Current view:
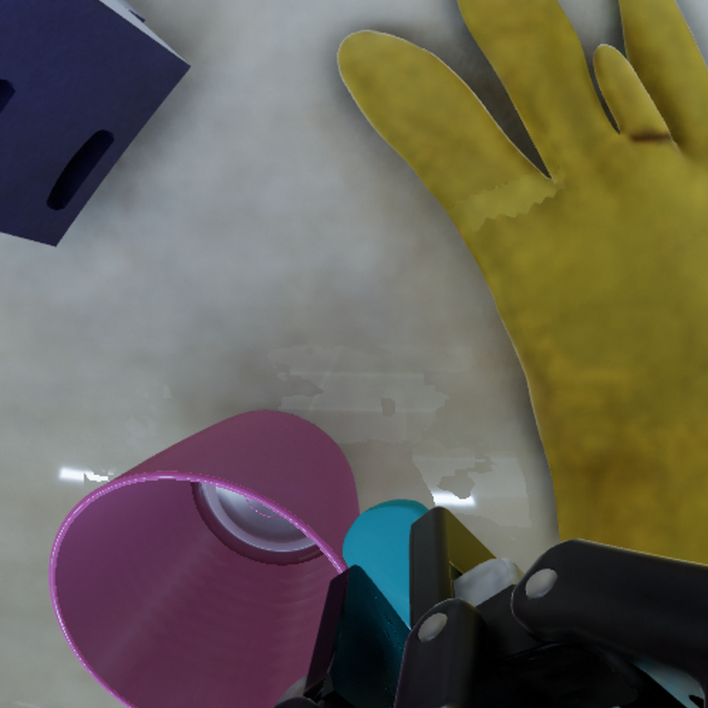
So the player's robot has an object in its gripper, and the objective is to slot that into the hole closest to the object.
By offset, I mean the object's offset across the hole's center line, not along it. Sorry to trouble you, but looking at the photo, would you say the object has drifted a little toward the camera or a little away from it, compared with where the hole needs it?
away
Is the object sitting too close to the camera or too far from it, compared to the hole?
Too far
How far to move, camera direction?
6.2 mm toward the camera.
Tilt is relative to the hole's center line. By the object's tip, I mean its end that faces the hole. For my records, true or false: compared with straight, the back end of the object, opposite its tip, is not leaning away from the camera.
False
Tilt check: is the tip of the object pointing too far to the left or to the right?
right
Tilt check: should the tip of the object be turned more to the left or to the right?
left
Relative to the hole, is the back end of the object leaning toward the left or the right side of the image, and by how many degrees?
Toward the left side, 7 degrees
